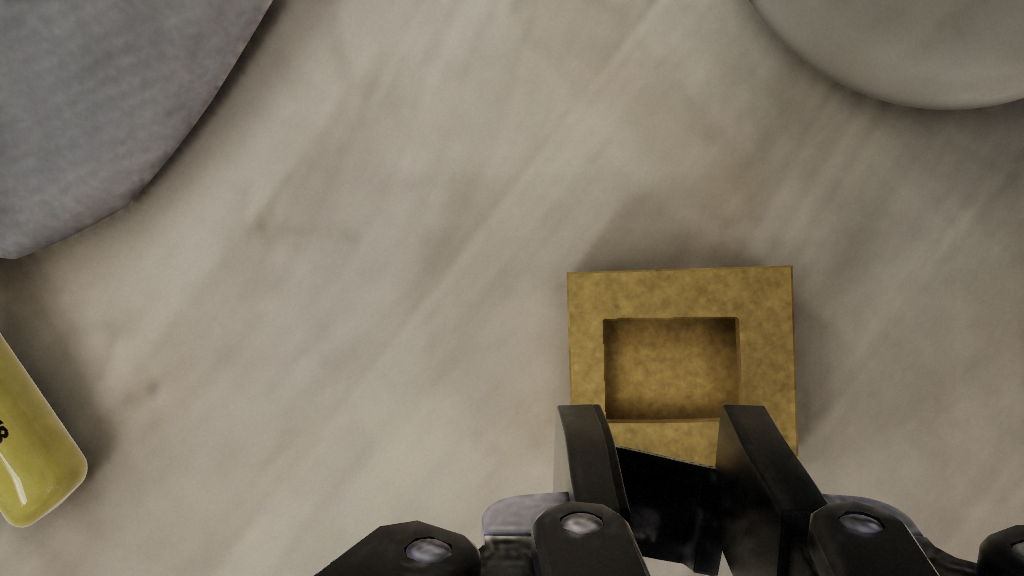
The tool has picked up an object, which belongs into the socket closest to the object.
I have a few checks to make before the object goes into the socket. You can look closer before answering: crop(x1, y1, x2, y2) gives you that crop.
crop(460, 216, 820, 576)
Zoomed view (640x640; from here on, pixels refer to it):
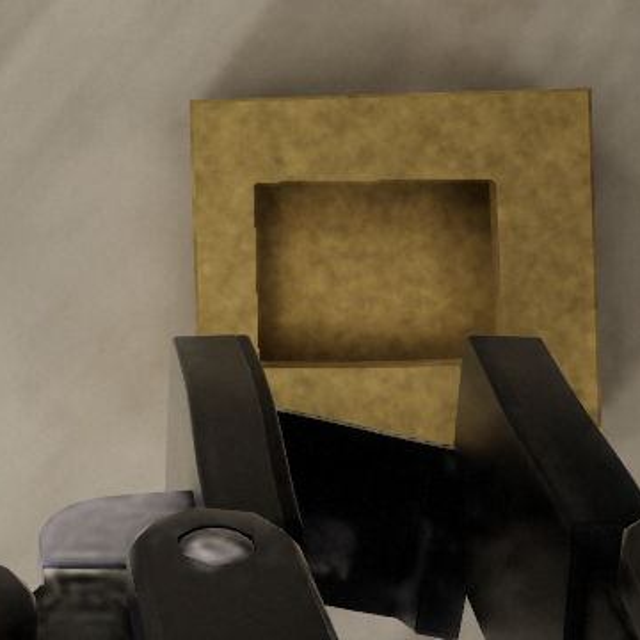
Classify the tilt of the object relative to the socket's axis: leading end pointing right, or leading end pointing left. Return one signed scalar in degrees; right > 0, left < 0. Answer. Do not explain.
-7
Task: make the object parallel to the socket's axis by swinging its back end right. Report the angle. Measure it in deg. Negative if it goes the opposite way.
-7
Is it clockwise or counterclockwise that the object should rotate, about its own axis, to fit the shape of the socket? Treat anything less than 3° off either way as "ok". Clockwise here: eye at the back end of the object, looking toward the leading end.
Counterclockwise
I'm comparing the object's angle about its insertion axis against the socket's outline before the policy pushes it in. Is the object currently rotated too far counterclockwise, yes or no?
No.
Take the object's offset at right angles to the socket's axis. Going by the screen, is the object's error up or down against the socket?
The error is down on the screen.
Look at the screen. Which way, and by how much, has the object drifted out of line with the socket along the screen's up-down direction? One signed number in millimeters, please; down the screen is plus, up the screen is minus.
+19.7 mm
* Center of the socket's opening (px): (378, 273)
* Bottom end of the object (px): (329, 510)
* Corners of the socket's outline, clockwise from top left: (253, 182), (497, 176), (503, 365), (259, 370)
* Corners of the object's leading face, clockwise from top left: (227, 396), (466, 444), (431, 624), (191, 576)
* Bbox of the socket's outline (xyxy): [253, 176, 503, 370]
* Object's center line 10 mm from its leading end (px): (349, 531)
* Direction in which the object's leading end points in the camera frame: [-0.04, 0.02, 1.00]
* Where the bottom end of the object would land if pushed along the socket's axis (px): (317, 453)
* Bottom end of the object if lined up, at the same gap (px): (401, 299)
